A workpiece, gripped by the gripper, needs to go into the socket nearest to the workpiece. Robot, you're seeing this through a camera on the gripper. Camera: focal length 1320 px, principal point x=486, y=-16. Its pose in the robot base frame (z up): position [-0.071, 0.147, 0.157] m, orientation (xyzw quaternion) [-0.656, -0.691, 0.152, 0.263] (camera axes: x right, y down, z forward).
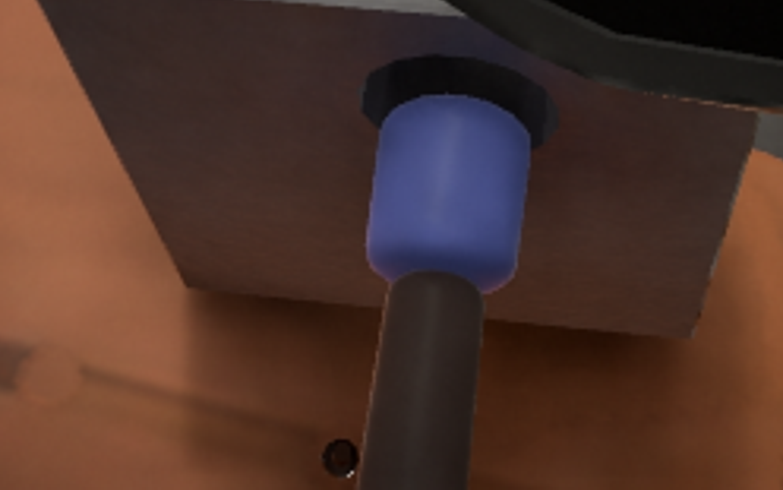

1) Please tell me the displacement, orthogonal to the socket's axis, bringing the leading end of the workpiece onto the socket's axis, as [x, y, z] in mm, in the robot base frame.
[0.0, -0.2, 0.5]
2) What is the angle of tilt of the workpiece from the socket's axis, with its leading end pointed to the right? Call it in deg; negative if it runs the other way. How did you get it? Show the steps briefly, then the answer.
Leading end at x=458, y=116
30 mm back along its center line: x=413, y=479
If it were straight, that would be at x=408, y=471
The difference has a component of 6.3 px to the right
At about 13.46 px/mm, that's 6.3 / 13.46 = 0.5 mm
Its back end leans asin(0.5 / 30) = 1° that way, so its leading end points to the left
Answer: -1
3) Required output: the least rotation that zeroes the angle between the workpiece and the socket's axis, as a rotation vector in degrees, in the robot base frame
[-1, -5, -1]
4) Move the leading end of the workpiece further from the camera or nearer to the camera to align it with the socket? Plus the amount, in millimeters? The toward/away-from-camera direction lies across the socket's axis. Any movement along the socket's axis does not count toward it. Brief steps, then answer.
Leading end at x=458, y=116, socket at x=458, y=110
Gap along the axis ≈ 0.3 mm
Pushed straight in, it lands at x=459, y=113
Its miss has a component of 2.6 px further from the camera
Scale that way ≈ 5.71 px/mm
Offset = 2.6 / 5.71 = 0.5 mm
Answer: 0.5 mm nearer
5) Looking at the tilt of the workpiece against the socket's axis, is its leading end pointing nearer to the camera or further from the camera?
nearer
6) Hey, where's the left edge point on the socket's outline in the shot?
x=356, y=95
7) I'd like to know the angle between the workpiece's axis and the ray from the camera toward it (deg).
65
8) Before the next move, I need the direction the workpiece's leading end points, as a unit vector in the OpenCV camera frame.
[0.10, -0.86, 0.51]
